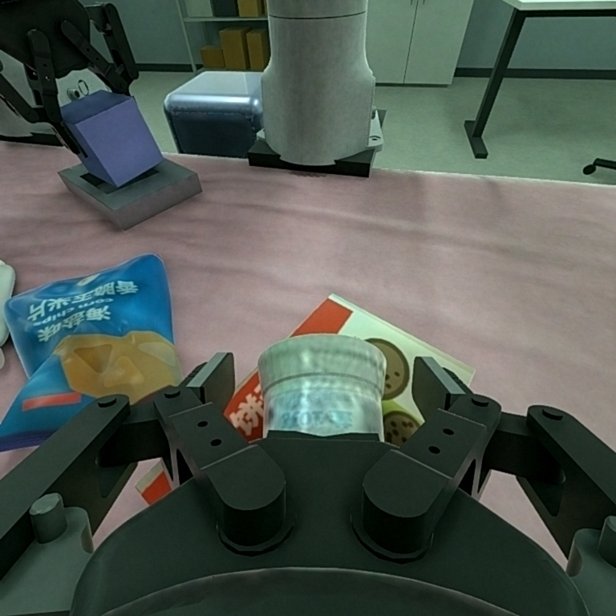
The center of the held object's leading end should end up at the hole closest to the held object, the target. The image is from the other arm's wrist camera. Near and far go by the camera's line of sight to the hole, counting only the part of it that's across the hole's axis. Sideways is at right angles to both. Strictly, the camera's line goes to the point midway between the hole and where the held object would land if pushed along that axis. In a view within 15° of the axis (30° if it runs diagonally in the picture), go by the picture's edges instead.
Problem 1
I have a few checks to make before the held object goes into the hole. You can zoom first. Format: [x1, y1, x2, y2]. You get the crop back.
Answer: [30, 60, 220, 250]
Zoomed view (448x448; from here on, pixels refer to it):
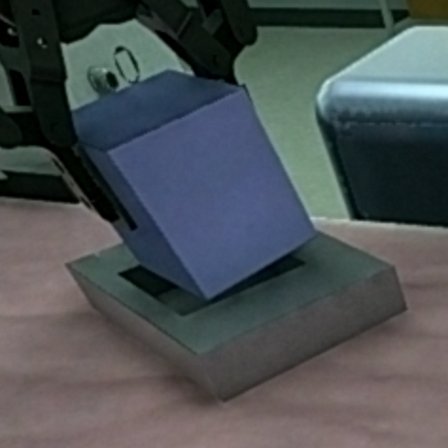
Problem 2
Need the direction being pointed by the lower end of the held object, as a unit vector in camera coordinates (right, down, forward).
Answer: [0.13, 0.59, 0.79]
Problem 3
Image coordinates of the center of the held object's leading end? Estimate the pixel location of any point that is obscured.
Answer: (229, 250)
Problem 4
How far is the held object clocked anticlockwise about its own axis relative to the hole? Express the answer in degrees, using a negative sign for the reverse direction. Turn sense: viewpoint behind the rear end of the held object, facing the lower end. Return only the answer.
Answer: 1
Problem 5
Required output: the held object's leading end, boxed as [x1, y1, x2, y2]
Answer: [140, 207, 319, 302]
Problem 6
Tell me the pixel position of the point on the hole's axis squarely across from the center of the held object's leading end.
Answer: (205, 256)
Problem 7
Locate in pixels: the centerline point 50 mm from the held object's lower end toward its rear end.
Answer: (165, 147)
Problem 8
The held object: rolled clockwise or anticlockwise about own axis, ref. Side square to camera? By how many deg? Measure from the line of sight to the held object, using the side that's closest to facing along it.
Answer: Anticlockwise, 17 degrees
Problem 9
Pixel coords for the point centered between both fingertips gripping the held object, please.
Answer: (189, 188)
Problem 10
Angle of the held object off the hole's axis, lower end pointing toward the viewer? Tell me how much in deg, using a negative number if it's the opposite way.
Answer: 0
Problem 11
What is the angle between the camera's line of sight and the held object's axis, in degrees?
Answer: 69 degrees
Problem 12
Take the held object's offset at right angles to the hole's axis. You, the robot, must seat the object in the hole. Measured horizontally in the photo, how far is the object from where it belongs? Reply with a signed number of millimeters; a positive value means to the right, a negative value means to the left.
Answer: +11.7 mm
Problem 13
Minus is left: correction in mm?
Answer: -11.7 mm
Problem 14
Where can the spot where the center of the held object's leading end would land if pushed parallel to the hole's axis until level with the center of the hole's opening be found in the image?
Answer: (235, 262)
